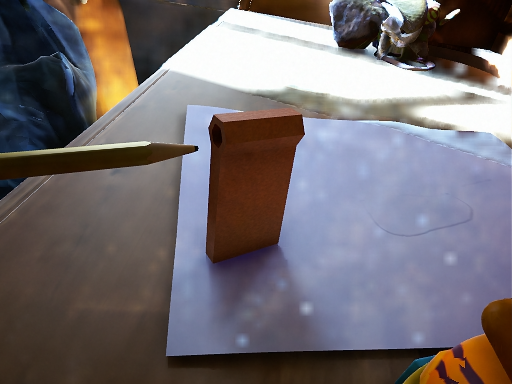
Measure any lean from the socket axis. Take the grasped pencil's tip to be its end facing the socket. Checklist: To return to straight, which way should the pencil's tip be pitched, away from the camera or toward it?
The tip should be pitched 10° away from the camera.
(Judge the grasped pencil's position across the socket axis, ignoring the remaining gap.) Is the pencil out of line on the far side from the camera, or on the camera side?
On the camera side, 1.9 mm.
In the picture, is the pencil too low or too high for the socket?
It's too low in the picture.
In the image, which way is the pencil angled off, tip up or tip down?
Tip down
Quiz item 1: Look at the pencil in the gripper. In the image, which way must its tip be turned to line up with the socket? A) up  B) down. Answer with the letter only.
A
